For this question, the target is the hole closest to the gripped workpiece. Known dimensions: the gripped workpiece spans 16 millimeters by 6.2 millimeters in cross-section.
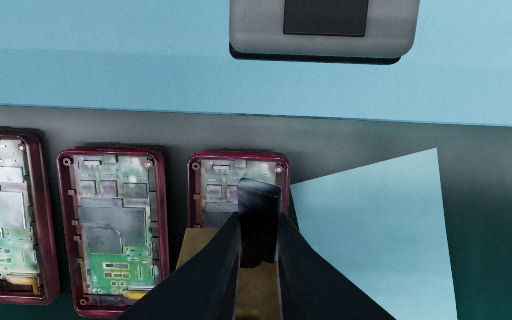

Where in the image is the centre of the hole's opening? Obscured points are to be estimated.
[241, 258]
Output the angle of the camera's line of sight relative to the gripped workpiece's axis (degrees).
30
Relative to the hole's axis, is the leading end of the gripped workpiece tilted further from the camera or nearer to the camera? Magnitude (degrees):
0 degrees
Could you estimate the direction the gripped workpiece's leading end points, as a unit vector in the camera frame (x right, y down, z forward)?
[0.01, 0.75, 0.66]
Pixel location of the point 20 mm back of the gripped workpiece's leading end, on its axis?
[259, 229]
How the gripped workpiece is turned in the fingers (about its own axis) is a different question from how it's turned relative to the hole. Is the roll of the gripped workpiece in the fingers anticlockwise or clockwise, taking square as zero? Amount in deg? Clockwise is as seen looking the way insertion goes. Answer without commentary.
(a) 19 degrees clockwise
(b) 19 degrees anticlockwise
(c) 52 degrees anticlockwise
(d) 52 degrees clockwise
a
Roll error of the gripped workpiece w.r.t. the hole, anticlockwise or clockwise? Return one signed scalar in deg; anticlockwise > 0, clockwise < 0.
-18
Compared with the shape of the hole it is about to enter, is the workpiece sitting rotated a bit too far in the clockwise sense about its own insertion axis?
Yes
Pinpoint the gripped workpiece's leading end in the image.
[259, 255]
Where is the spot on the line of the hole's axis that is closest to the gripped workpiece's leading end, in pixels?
[241, 254]
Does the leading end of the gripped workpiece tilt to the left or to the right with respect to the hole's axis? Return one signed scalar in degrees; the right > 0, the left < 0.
1
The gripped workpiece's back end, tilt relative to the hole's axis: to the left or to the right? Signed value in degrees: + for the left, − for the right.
1
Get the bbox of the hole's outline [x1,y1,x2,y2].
[221, 249, 261, 268]
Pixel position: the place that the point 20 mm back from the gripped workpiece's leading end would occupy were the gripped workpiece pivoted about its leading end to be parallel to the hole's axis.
[259, 229]
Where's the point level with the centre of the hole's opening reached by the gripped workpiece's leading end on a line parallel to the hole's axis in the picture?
[258, 260]
